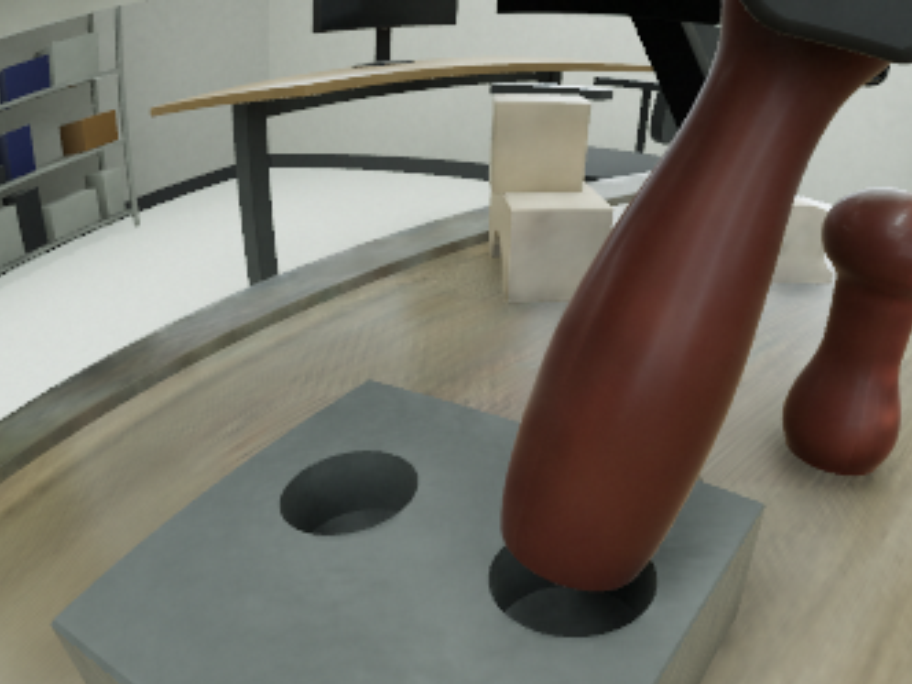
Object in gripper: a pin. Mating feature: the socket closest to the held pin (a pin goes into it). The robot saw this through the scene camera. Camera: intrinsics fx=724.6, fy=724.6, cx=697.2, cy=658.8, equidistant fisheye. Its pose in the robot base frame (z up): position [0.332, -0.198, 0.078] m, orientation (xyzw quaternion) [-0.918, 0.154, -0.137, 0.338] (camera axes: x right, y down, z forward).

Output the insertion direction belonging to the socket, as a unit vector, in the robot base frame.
[0.00, 0.00, -1.00]
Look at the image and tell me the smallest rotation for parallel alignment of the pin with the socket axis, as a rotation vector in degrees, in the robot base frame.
[0, -16, 0]
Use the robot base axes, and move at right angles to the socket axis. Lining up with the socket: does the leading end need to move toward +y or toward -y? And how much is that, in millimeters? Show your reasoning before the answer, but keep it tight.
Move to the right ≈ 0.4 mm, along [0.96, -0.28, 0.00]
Move away from the viewer ≈ -0.5 mm, along [0.28, 0.96, 0.00]
y: 0.4 × -0.28 + -0.5 × 0.96 = -0.6 mm
So: 0.6 mm -y
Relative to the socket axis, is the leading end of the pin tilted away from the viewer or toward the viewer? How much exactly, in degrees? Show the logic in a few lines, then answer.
If it were straight, the pin would be seen about 51° from end-on
It's seen about 56° from end-on
Its rear end leans 56 - 51 = 5° away from the viewer, so its leading end points toward the viewer
So: 5° toward
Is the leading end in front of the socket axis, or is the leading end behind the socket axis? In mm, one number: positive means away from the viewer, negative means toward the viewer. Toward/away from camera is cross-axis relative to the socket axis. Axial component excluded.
+0.5
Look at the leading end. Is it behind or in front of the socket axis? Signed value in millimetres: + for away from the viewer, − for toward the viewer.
+0.5
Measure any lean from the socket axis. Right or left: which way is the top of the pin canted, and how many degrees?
Right, 16 degrees
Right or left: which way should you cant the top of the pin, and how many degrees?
Left, 16 degrees
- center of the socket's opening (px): (572, 575)
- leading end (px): (570, 545)
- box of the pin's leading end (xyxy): [497, 501, 641, 596]
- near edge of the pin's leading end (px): (570, 593)
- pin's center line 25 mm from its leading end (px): (654, 341)
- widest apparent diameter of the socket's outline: 169 px
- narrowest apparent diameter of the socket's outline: 113 px
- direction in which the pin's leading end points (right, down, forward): [-0.40, 0.69, 0.61]
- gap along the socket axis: 4.1 mm
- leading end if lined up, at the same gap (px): (574, 548)
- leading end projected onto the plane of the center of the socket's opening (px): (569, 572)
